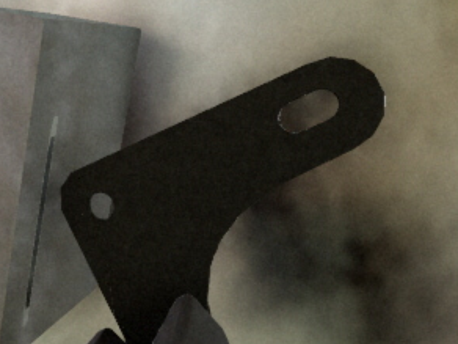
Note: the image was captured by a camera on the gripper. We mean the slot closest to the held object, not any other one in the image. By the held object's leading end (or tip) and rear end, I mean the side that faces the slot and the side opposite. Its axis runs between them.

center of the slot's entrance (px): (39, 225)
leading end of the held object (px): (60, 188)
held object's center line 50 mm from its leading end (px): (259, 275)
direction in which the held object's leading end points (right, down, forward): [-0.85, -0.36, 0.39]
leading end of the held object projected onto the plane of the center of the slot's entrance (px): (42, 183)
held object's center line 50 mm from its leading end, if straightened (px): (269, 246)
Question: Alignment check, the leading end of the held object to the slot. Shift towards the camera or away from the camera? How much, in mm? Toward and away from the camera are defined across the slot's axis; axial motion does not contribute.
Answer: away, 5.6 mm
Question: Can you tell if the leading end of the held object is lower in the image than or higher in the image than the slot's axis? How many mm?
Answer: higher, 10.4 mm
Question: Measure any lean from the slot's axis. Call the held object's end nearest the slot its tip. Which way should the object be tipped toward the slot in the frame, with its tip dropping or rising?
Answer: dropping
